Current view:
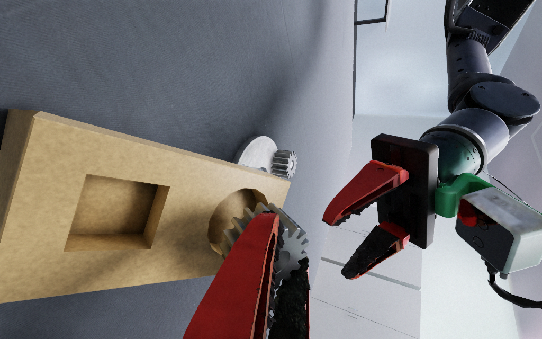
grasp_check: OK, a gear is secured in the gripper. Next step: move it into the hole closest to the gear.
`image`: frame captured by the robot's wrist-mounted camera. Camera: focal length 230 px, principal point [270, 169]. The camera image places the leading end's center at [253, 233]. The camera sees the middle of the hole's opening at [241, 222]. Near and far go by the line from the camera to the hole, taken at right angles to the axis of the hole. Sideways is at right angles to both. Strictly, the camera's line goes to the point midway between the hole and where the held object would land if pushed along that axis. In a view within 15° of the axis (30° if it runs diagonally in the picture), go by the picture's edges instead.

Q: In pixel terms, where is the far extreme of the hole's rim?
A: [260, 237]

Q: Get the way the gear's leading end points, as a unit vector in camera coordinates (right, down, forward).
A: [-0.54, -0.42, 0.73]

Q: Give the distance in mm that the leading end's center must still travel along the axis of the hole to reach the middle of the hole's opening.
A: 9.3 mm

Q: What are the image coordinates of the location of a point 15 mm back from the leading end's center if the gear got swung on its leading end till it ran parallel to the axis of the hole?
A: [269, 245]

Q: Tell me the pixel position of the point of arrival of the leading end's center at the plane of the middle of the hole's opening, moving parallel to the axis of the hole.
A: [244, 226]

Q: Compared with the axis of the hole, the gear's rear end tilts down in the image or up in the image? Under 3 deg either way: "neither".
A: Down

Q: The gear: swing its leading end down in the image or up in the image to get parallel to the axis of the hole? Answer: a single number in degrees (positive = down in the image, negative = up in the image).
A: +11

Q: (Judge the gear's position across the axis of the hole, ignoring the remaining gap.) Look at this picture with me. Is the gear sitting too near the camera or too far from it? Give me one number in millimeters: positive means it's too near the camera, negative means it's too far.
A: -4.2 mm
